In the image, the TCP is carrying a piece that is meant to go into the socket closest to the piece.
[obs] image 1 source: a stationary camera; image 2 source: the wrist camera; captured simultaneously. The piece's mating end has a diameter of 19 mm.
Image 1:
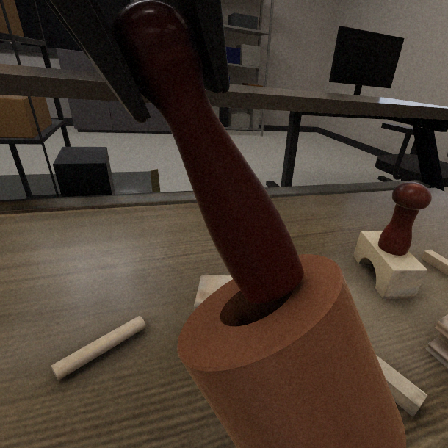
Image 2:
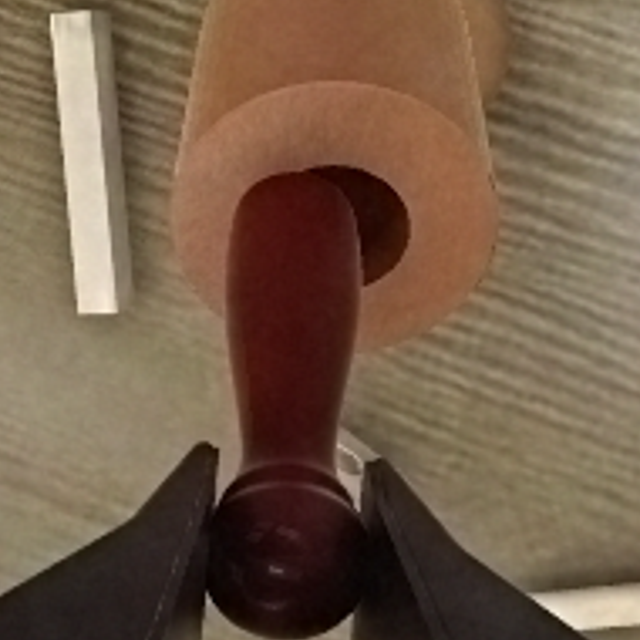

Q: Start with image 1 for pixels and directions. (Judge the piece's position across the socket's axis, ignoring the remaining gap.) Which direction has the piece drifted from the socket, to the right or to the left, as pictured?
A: It has drifted to the right.
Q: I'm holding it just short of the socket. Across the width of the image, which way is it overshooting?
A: To the right.
